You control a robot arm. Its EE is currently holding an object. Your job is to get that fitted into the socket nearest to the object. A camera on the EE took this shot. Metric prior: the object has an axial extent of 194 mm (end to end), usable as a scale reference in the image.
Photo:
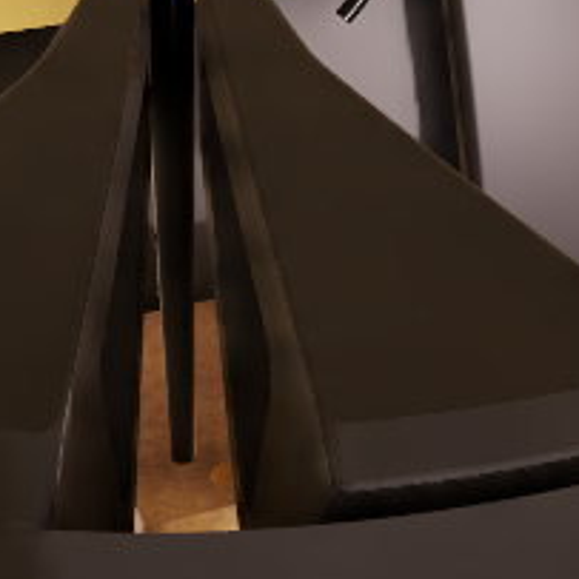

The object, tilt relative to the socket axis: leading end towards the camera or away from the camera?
away
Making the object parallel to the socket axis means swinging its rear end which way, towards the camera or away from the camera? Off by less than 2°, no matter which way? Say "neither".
away
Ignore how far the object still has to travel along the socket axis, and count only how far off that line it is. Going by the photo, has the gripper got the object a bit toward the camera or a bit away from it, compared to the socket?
A bit away from the camera, 2.8 mm.
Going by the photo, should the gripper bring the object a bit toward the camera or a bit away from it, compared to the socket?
A bit toward the camera, 2.8 mm.
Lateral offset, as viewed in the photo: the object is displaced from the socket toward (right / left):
Left
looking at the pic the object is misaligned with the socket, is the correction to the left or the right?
to the right
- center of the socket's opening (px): (233, 474)
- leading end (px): (182, 456)
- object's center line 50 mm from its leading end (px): (177, 164)
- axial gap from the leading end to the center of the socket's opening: 2.1 mm
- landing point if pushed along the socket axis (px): (184, 466)
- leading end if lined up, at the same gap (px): (232, 463)
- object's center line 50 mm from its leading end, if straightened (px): (146, 156)
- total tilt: 5°
